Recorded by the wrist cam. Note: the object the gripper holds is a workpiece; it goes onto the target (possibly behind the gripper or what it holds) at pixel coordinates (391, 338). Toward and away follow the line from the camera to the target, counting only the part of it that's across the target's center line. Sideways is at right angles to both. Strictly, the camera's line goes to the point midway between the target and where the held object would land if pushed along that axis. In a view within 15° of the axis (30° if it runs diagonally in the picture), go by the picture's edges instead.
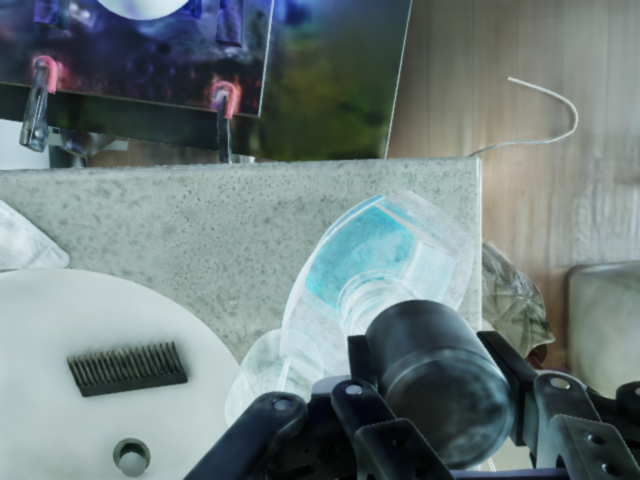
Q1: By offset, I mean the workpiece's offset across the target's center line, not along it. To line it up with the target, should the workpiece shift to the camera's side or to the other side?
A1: the camera's side
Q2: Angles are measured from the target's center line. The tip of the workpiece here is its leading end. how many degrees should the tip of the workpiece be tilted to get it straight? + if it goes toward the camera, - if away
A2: -5°
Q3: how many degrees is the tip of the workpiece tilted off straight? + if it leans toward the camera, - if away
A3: +5°
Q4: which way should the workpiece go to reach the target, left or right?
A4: left
